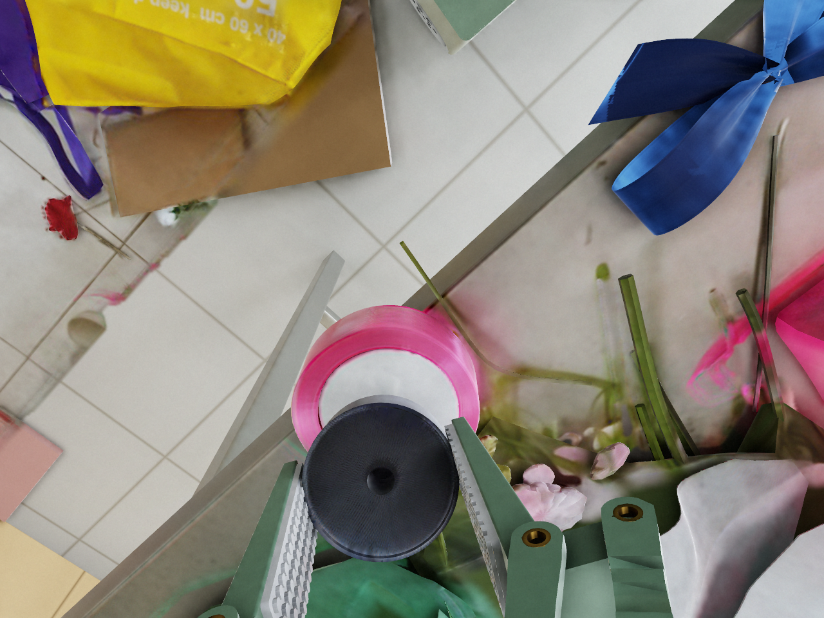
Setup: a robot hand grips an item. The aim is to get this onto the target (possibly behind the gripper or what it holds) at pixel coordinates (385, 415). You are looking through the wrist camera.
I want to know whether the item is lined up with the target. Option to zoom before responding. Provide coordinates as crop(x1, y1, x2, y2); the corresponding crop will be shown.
crop(210, 250, 540, 580)
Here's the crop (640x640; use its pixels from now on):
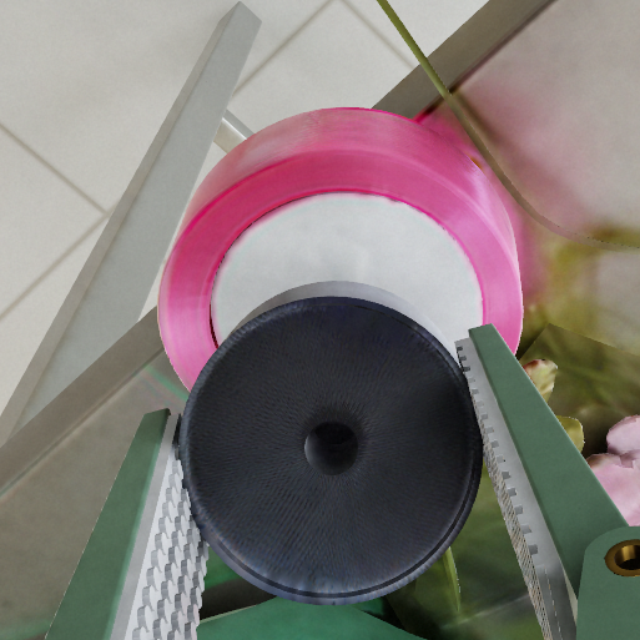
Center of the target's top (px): [339, 321]
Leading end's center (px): [335, 416]
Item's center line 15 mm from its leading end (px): [333, 437]
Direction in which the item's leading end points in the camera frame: [-0.02, 0.05, 1.00]
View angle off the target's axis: 33°
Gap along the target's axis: 31.4 mm
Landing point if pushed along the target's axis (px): [343, 322]
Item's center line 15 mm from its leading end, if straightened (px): [331, 471]
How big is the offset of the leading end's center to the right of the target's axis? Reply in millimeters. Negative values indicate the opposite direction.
+1.0
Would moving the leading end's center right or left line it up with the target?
Left
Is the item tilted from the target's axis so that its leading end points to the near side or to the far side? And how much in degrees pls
Far side, 25°
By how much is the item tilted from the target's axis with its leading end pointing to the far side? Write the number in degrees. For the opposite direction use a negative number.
+25
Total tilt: 25°
